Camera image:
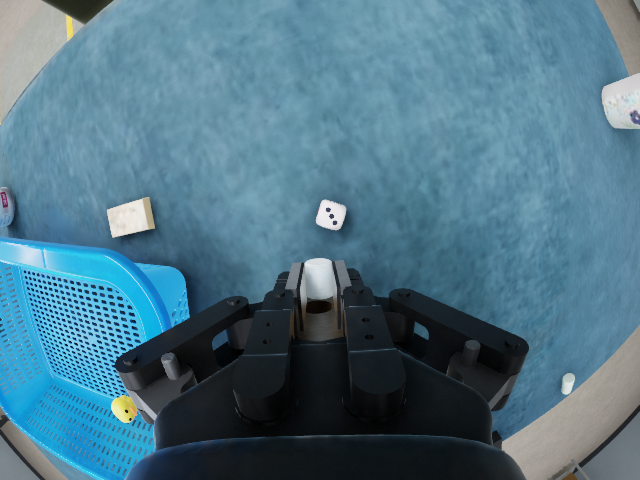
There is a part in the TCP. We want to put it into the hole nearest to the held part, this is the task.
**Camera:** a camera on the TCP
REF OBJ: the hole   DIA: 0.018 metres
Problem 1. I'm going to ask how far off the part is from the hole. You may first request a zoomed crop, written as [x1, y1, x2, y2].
[280, 240, 380, 340]
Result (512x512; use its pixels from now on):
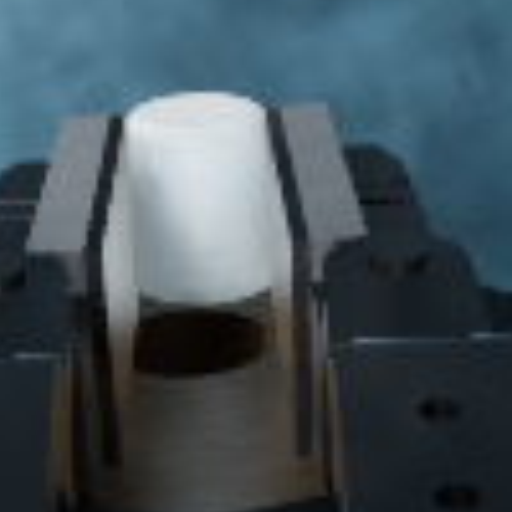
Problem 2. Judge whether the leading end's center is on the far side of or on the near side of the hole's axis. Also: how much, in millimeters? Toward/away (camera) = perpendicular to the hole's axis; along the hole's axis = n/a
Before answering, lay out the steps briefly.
Leading end at [203, 274], hole at [190, 341]
Gap along the axis ≈ 9.0 mm
Pushed straight in, it lands at [207, 349]
Its miss has a component of 8.3 px to the near side
Scale that way ≈ 3.79 px/mm
Offset = 8.3 / 3.79 = 2.2 mm
Answer: 2.2 mm to the near side
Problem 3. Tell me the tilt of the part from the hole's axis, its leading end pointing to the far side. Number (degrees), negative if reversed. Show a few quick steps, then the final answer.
Leading end at [203, 274]
10 mm back along its center line: [199, 188]
If it were straight, that would be at [199, 188]
The difference has a component of 0.3 px to the near side
At about 3.05 px/mm, that's 0.3 / 3.05 = 0.1 mm
Its rear end leans asin(0.1 / 10) = 1° that way, so its leading end points to the far side
Answer: 1
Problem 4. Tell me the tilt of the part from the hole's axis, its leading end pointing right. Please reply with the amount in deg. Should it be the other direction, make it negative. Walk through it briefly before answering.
Leading end at [203, 274]
10 mm back along its center line: [199, 188]
If it were straight, that would be at [199, 188]
The difference has a component of 0.5 px right
At about 9.38 px/mm, that's 0.5 / 9.38 = 0.1 mm
Its rear end leans asin(0.1 / 10) = 1° that way, so its leading end points left
Answer: -1
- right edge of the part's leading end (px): [278, 270]
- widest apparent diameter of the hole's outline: 161 px
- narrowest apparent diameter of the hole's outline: 68 px
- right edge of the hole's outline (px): [270, 337]
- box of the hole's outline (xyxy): [109, 309, 270, 377]
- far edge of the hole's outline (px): [188, 309]
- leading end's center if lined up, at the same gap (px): [185, 268]
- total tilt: 1°
